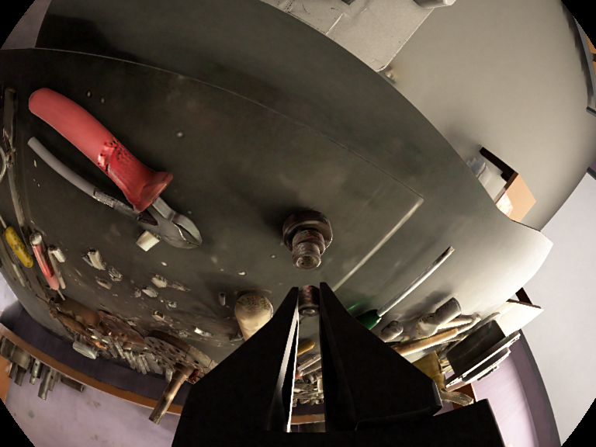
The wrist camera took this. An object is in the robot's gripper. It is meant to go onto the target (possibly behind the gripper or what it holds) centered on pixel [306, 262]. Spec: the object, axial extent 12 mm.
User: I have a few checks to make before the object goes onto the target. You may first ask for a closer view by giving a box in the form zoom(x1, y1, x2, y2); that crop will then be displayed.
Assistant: zoom(240, 230, 340, 330)
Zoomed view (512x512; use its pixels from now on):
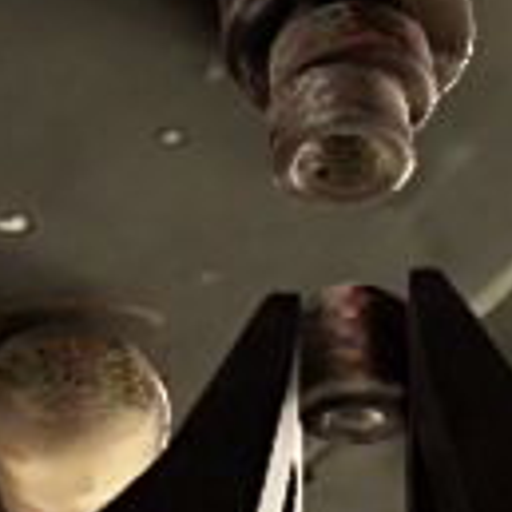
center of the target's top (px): (343, 168)
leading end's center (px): (354, 311)
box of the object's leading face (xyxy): [296, 279, 412, 341]
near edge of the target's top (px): (337, 119)
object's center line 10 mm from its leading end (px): (354, 400)
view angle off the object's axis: 57.5°
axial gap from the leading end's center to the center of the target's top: 20 mm
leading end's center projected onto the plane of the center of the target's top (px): (335, 158)
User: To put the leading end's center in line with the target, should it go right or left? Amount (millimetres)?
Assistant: 1 mm right
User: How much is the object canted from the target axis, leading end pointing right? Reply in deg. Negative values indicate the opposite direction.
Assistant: +5.3
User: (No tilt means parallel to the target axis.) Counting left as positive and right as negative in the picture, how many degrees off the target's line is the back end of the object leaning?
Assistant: 5.3°
